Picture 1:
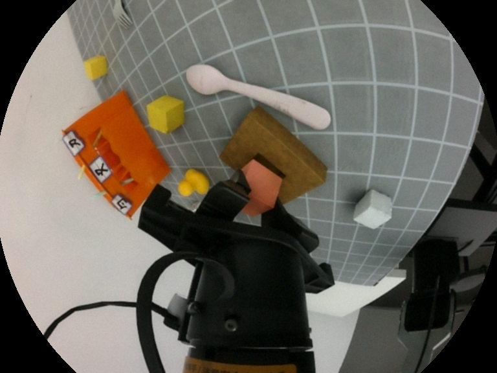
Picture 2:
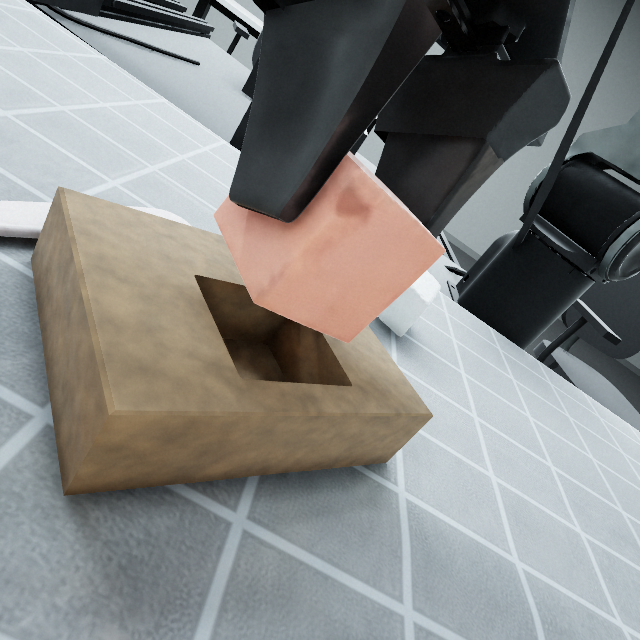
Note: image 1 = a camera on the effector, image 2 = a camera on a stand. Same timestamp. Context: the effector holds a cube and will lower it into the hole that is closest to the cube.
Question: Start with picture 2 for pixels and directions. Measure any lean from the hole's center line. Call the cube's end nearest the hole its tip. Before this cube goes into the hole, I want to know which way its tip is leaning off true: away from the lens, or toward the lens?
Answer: Toward the lens

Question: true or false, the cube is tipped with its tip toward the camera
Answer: true
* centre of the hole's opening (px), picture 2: (275, 331)

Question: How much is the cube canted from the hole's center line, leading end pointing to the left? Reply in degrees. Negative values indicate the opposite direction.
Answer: 8

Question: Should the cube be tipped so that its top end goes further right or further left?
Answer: left

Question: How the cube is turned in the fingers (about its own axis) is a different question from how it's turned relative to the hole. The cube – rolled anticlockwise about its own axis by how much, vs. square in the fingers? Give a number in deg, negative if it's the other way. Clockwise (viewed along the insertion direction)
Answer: -1
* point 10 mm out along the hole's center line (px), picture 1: (259, 178)
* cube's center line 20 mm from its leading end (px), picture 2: (334, 225)
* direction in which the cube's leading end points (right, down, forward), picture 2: [-0.67, 0.67, 0.31]
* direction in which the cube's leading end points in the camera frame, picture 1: [0.29, -0.79, 0.54]
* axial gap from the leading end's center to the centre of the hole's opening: 12.7 mm
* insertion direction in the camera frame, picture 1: [0.42, -0.69, 0.59]
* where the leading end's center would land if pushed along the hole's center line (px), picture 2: (258, 316)
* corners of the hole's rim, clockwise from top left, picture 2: (192, 273), (299, 298), (356, 386), (240, 379)
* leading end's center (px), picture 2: (282, 281)
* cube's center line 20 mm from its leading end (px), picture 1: (252, 192)
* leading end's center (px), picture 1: (258, 176)
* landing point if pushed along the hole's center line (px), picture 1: (262, 168)

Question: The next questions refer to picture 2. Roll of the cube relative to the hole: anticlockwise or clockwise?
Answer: clockwise

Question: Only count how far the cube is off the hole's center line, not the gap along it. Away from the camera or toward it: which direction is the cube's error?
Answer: Away from the camera.
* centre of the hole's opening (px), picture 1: (263, 172)
